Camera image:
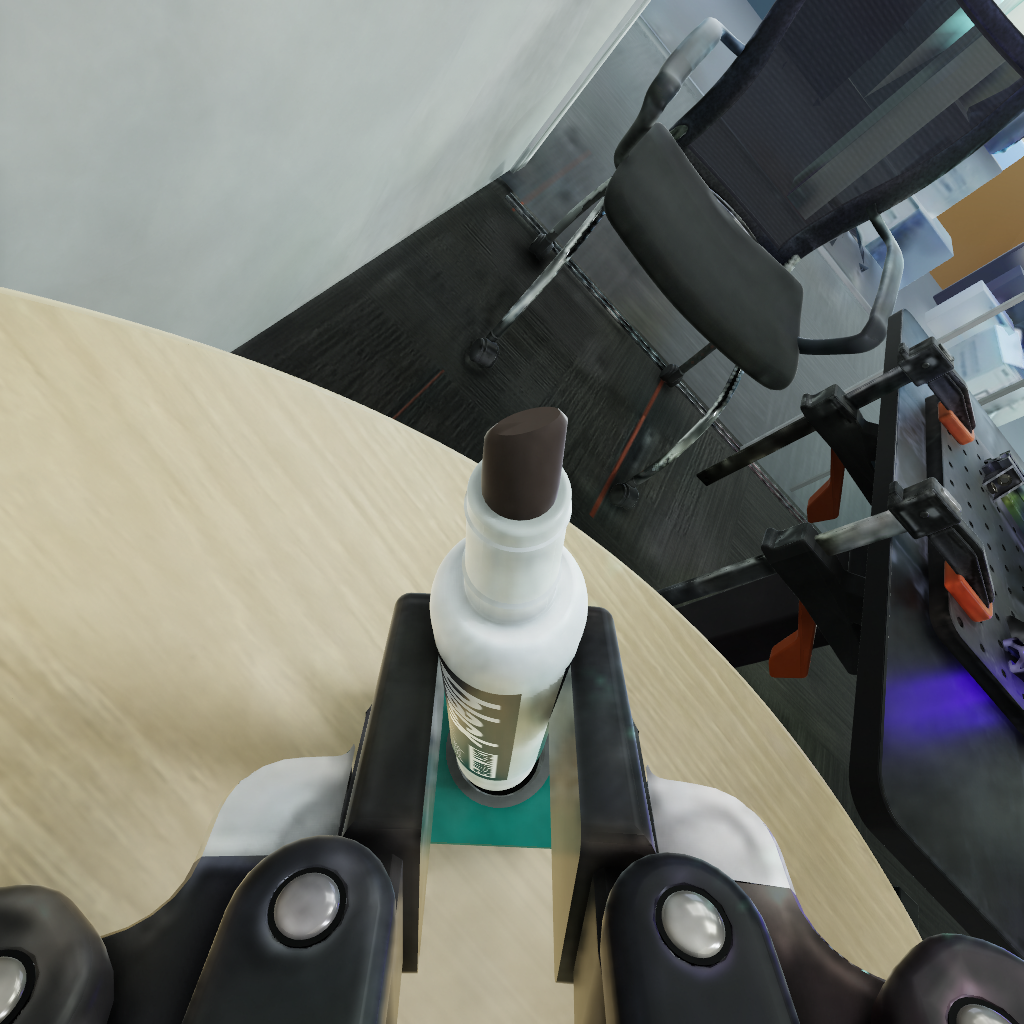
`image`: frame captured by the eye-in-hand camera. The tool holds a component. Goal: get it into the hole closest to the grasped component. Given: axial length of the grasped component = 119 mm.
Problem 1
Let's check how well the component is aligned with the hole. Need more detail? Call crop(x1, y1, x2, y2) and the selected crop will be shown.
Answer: crop(380, 650, 600, 870)
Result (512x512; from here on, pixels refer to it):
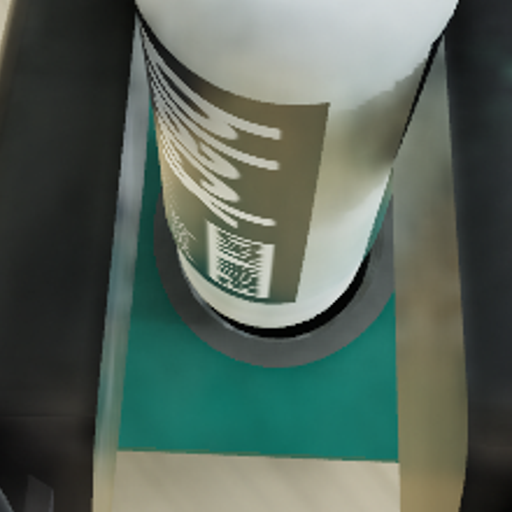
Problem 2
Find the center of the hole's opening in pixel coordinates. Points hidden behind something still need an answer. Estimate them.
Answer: [280, 228]
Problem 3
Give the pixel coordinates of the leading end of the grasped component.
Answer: [271, 225]
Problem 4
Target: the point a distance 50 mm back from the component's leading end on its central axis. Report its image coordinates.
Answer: [285, 93]
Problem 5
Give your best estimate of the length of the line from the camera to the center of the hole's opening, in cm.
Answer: 15.5 cm
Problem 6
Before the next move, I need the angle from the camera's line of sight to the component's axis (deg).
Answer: 10 degrees
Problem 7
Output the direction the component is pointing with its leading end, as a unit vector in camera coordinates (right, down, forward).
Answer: [-0.04, 0.50, 0.86]
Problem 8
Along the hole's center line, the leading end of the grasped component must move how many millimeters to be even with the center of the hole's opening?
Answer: Hard to tell from nearly end-on: probably 0 to 14 mm. A look from the side would help.
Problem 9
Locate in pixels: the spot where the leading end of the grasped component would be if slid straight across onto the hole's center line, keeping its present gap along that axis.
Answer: [280, 227]
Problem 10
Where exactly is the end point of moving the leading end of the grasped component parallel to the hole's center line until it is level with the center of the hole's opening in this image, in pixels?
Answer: [271, 226]
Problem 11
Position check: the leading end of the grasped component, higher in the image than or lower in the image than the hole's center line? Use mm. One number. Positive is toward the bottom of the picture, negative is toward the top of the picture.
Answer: 0
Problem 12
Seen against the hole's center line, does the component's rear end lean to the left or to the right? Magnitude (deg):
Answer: Right, 1 degree
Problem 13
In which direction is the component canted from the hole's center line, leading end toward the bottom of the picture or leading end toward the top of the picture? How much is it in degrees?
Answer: Down, 7 degrees
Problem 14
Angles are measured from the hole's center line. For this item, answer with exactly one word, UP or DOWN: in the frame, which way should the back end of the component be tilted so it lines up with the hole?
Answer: DOWN
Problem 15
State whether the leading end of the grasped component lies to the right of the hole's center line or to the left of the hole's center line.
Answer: Left
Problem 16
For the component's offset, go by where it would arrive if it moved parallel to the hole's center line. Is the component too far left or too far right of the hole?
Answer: left
